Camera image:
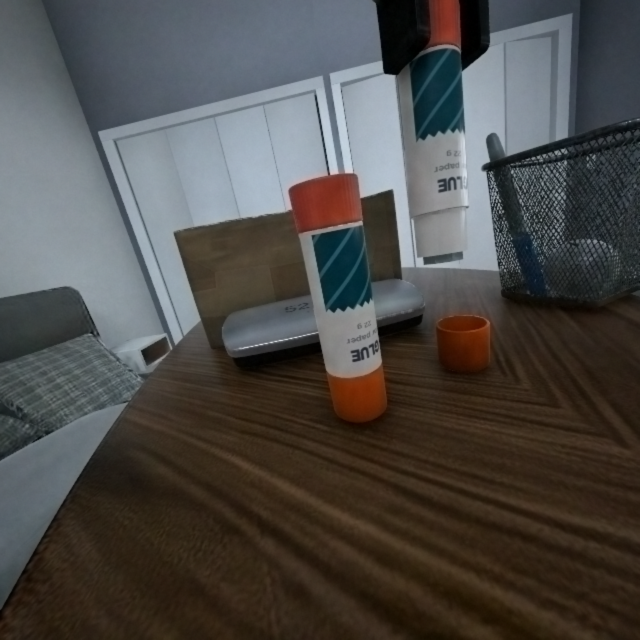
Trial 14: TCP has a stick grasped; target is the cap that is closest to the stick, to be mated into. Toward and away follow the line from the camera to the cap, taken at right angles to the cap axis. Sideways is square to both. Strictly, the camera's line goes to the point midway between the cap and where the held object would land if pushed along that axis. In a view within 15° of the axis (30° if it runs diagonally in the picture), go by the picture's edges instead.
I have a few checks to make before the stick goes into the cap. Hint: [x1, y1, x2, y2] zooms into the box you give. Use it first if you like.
[260, 70, 610, 420]
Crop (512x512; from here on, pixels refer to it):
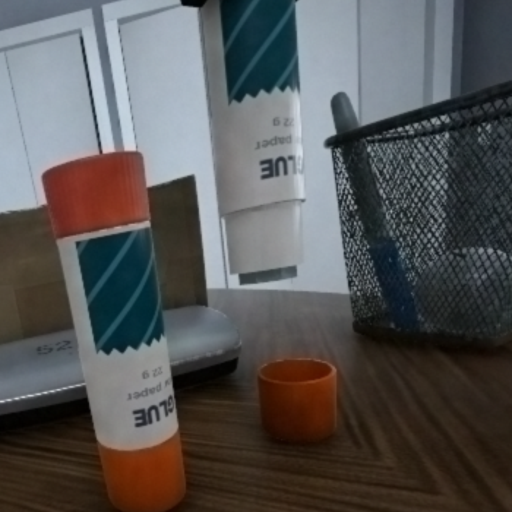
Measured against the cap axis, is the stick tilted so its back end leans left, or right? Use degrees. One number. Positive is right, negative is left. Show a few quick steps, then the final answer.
Lower end at (266, 280)
50 mm back along its center line: (254, 121)
If it were straight, that would be at (256, 116)
The difference has a component of 3.3 px left
At about 3.6 px/mm, that's 3.3 / 3.6 = 0.9 mm
Its back end leans asin(0.9 / 50) = 1° that way, so its lower end points right
So: -1
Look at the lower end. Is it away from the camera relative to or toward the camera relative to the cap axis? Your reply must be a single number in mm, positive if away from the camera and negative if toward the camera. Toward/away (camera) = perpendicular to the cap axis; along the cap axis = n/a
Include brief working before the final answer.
Lower end at (266, 280), cap at (294, 370)
Gap along the axis ≈ 35.6 mm
Pushed straight in, it lands at (273, 378)
Its miss has a component of 7.2 px toward the camera
Scale that way ≈ 0.98 px/mm
Offset = 7.2 / 0.98 = 7.3 mm
So: -7.3
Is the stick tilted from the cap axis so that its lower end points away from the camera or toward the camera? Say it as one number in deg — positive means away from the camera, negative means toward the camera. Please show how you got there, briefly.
If it were straight, the stick would be seen about 81° from end-on
It's seen about 87° from end-on
Its back end leans 87 - 81 = 6° away from the camera, so its lower end points toward the camera
So: -6
